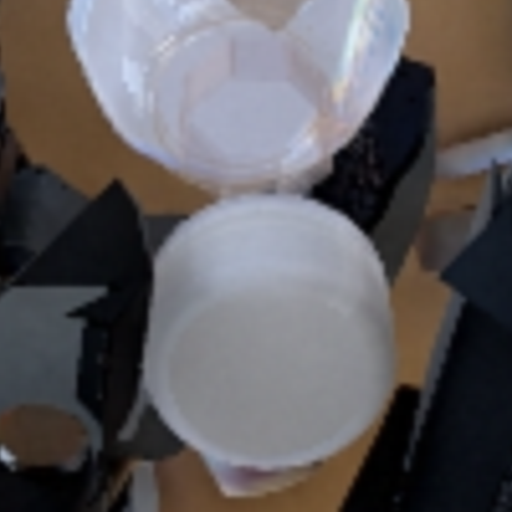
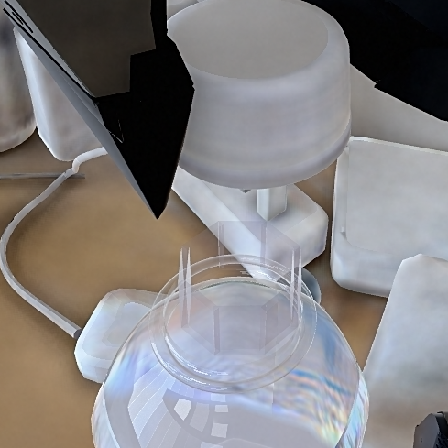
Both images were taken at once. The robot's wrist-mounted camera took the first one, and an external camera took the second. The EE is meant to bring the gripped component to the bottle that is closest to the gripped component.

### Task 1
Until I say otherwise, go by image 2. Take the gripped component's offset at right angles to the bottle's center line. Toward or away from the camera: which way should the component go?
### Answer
Away from the camera
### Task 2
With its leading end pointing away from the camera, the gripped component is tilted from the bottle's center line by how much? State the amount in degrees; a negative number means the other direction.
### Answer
-3
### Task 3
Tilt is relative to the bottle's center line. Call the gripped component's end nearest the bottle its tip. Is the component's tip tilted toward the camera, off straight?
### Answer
Yes.
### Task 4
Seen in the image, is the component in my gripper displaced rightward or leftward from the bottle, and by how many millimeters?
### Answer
Rightward, 2.6 mm
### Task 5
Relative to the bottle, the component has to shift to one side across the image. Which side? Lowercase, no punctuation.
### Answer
left
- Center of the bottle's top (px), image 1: (257, 141)
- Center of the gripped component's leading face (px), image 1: (267, 298)
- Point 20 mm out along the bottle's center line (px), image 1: (260, 212)
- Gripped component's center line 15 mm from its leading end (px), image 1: (269, 364)
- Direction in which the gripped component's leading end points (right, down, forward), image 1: [-0.03, -0.30, 0.95]
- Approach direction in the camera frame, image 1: [-0.04, -0.38, 0.92]
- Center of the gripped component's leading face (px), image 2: (258, 129)
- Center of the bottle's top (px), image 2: (241, 263)
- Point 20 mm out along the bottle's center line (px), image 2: (241, 189)
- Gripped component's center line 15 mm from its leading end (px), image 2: (252, 49)
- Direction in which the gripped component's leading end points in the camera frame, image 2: [-0.07, 0.75, 0.66]
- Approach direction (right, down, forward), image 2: [-0.15, 0.71, 0.69]
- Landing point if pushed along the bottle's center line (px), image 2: (255, 271)
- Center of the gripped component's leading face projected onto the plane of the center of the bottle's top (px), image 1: (260, 160)
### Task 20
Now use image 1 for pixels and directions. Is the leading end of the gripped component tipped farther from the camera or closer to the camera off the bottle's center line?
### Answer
Farther
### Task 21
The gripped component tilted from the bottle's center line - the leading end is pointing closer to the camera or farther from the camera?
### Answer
Farther
